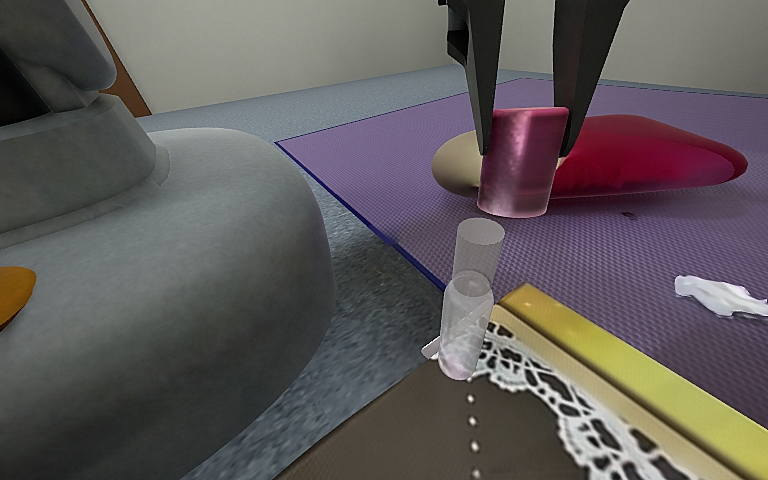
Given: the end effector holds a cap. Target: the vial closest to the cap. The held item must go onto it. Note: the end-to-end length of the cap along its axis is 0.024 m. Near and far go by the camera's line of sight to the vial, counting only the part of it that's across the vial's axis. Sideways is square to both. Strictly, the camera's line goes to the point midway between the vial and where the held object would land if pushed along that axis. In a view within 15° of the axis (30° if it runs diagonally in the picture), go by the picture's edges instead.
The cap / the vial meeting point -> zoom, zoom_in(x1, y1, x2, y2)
zoom_in(420, 80, 620, 280)
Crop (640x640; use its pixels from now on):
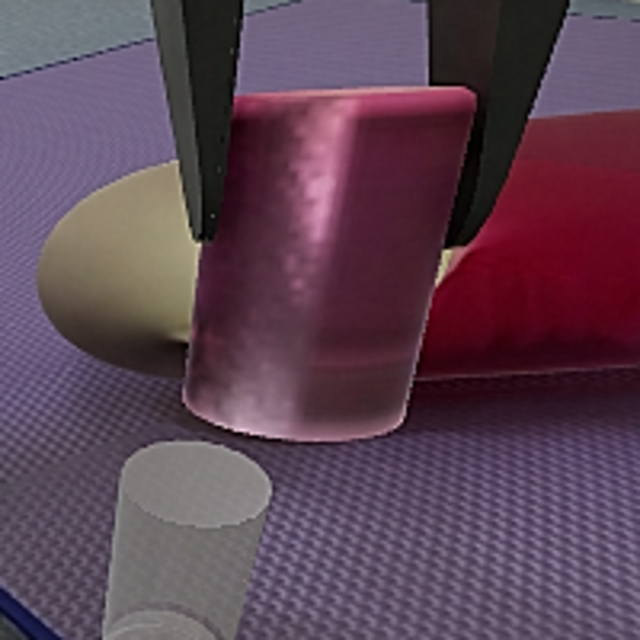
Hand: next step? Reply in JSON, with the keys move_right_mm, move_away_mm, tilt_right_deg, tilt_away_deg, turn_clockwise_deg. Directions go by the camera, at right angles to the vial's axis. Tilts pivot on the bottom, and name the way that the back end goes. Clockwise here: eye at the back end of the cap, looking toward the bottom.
{"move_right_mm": -6.0, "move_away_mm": -4.4, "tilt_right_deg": 3, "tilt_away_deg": -13, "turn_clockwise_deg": 0}
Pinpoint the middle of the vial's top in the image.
(194, 480)
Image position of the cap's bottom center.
(288, 404)
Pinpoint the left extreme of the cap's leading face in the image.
(183, 395)
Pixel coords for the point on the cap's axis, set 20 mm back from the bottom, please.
(333, 145)
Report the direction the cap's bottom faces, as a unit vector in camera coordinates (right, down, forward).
[0.04, 0.90, 0.44]
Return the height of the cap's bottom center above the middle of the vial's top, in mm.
6.2 mm
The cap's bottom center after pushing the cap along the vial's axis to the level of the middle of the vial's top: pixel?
(273, 464)
